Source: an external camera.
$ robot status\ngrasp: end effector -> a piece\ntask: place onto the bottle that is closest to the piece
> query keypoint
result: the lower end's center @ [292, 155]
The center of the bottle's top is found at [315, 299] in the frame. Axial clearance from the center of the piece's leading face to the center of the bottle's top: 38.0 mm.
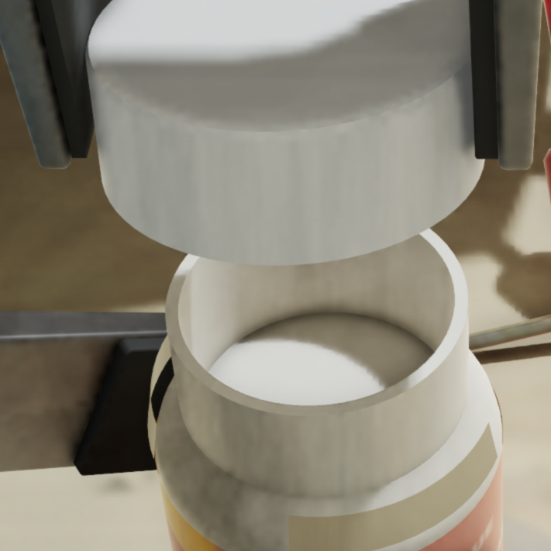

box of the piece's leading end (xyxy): [101, 60, 483, 264]
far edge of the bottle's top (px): [304, 195]
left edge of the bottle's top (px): [163, 315]
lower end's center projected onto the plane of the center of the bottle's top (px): [312, 342]
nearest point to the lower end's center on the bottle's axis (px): [296, 111]
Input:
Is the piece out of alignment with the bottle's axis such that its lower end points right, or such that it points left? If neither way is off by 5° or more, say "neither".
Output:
neither
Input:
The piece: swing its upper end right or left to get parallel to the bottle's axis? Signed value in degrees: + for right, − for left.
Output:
-1.9
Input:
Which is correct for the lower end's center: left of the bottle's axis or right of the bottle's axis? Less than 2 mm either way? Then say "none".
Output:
none
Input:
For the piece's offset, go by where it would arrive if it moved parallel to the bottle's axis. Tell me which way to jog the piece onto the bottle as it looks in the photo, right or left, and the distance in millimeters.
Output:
Right, 1.1 millimeters
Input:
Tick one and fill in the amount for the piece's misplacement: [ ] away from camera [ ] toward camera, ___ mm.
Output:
Toward camera, 8.8 mm
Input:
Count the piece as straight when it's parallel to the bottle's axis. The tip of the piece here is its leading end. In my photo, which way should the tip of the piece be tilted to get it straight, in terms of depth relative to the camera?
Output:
Away from the camera
